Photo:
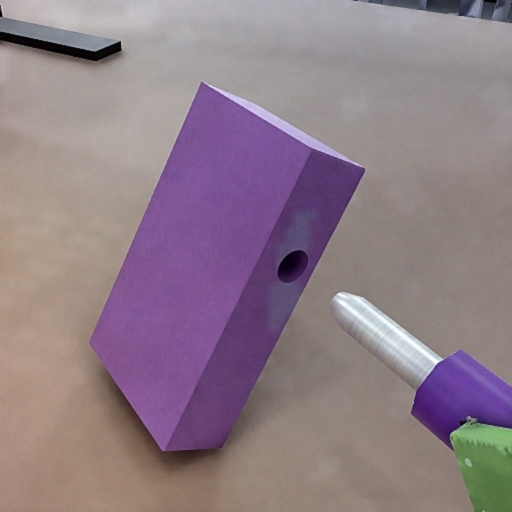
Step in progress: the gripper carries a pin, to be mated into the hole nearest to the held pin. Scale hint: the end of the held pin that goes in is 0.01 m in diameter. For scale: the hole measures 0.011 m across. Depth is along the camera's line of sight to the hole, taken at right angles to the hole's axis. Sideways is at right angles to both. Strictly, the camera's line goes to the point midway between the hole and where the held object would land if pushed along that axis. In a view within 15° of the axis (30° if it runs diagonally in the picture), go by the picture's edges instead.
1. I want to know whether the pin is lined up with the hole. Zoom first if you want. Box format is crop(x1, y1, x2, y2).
crop(220, 150, 480, 410)
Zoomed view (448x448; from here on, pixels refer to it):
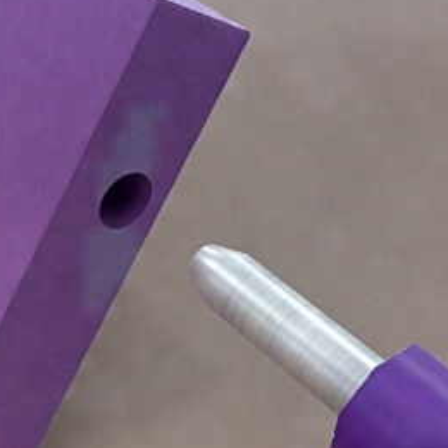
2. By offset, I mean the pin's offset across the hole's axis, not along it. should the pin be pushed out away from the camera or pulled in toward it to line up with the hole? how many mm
pushed out away from the camera, 2 mm
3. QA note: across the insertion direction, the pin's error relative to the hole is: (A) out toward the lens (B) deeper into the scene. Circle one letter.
A
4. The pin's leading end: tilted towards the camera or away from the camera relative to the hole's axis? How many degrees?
Towards, 4°
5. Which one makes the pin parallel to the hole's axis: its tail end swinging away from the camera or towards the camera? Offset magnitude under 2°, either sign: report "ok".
Towards
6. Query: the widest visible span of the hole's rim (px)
65 px
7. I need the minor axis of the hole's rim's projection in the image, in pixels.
42 px
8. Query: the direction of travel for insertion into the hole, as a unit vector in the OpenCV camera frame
[-0.55, -0.47, 0.69]
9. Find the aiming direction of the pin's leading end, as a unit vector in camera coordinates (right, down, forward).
[-0.60, -0.50, 0.63]
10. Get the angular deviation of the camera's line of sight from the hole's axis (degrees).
50°
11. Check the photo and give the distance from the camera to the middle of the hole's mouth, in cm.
20.1 cm
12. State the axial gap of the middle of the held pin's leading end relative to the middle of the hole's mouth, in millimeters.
21 mm
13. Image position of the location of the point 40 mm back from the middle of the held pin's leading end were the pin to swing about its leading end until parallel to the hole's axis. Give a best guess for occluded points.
x=392, y=416
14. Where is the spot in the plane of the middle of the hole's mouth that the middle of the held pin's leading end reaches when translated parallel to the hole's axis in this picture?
x=121, y=193
